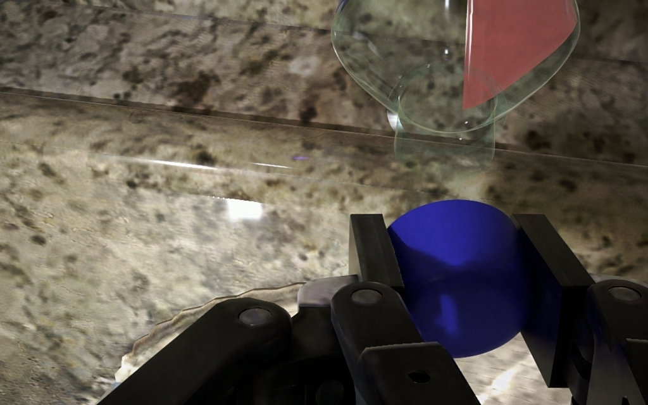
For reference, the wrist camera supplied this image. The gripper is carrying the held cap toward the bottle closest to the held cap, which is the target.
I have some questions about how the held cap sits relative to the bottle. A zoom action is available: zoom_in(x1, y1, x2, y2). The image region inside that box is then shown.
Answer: zoom_in(230, 0, 610, 380)
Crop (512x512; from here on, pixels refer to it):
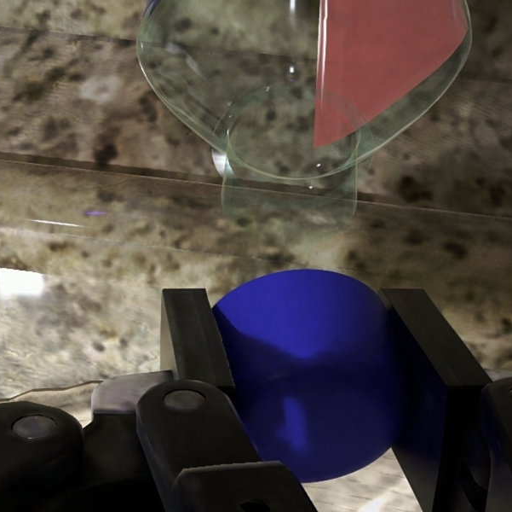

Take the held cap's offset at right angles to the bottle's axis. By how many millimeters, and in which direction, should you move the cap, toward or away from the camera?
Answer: 3.9 mm away from the camera

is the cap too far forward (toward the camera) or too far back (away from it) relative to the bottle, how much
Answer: too far forward, 3.9 mm

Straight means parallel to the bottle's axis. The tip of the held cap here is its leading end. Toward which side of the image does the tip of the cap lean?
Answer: Left
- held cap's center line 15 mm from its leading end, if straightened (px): [288, 413]
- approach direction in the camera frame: [0.15, -0.75, 0.65]
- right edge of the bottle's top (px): [357, 204]
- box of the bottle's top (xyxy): [220, 149, 357, 247]
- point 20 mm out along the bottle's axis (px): [283, 280]
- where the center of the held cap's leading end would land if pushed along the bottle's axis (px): [301, 186]

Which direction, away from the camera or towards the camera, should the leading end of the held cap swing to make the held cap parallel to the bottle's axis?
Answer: towards

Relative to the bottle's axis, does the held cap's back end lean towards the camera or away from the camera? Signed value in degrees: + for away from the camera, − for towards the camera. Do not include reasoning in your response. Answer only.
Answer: -4
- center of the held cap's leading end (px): [292, 336]
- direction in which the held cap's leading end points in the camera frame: [-0.03, -0.69, 0.72]
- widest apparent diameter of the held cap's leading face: 193 px
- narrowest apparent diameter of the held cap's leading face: 127 px
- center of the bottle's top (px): [288, 201]
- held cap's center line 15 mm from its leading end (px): [306, 409]
